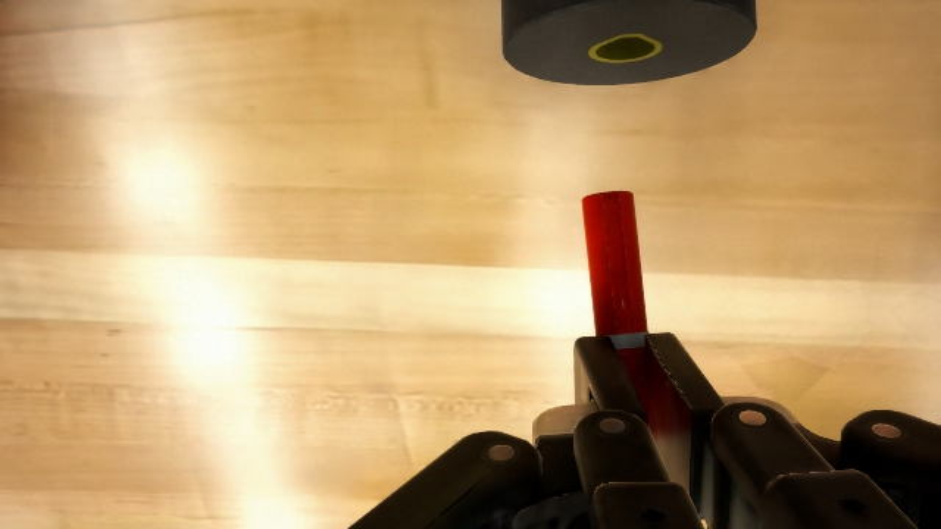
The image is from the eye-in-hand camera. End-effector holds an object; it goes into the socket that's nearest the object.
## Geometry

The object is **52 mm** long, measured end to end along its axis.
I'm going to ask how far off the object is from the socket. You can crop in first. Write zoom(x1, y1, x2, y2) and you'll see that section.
zoom(410, 0, 870, 460)
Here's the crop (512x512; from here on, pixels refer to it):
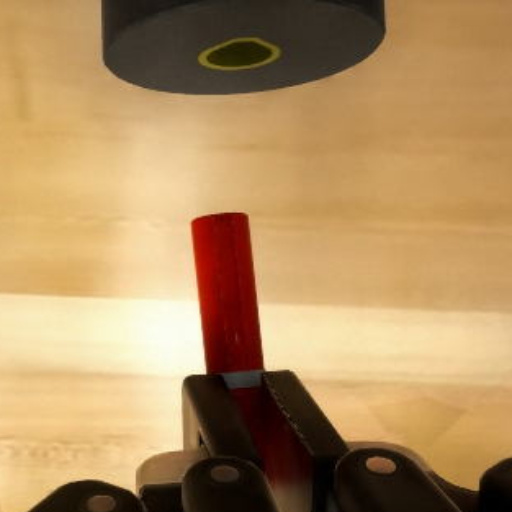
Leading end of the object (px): [219, 217]
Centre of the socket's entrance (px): [239, 54]
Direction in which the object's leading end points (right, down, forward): [-0.09, -0.99, 0.09]
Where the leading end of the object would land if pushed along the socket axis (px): [214, 57]
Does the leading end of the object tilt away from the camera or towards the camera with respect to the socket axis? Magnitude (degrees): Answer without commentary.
1° away
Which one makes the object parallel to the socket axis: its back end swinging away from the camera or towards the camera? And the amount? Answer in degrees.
1° away
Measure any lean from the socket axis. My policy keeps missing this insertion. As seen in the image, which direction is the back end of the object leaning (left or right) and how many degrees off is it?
Right, 4 degrees
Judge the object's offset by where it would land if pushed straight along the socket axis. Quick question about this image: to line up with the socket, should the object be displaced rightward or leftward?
It should be displaced rightward.
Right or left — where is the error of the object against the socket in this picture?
Left
